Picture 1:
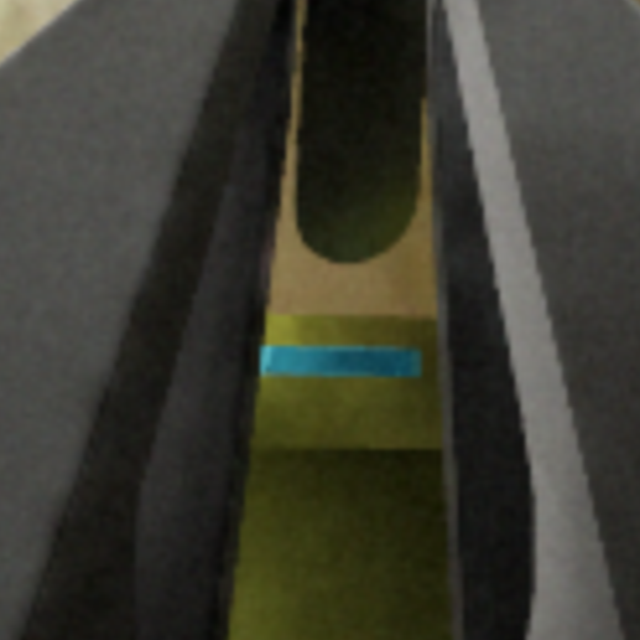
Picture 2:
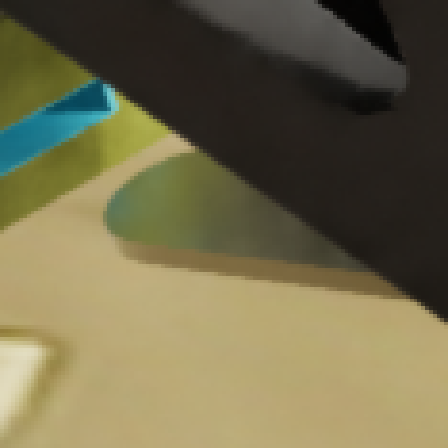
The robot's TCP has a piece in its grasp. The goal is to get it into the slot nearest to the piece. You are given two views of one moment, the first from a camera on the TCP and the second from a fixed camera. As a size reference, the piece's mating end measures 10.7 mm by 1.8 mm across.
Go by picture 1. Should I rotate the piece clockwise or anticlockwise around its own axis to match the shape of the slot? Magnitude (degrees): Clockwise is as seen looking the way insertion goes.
clockwise, 14 degrees
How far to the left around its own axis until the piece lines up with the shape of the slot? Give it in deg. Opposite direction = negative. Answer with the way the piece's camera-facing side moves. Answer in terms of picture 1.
+14
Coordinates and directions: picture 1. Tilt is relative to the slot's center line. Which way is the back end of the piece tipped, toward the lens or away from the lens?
Away from the lens
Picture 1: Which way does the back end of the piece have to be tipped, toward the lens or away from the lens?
Toward the lens
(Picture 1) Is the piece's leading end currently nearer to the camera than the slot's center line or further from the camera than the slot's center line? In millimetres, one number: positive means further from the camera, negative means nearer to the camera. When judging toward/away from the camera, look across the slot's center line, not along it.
+5
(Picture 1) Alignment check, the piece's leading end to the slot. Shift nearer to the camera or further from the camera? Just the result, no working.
nearer
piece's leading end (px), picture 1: [352, 257]
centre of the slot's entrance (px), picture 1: [340, 361]
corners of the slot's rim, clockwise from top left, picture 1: [270, 347], [411, 350], [411, 375], [266, 372]
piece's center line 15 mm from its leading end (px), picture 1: [361, 84]
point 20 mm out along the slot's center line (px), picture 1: [351, 131]
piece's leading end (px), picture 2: [124, 198]
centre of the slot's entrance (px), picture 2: [51, 125]
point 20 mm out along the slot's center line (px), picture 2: [290, 123]
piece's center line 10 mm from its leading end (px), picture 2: [246, 211]
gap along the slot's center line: 5 mm
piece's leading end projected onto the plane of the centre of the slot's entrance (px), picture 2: [66, 197]
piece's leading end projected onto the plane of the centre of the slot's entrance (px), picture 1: [350, 313]
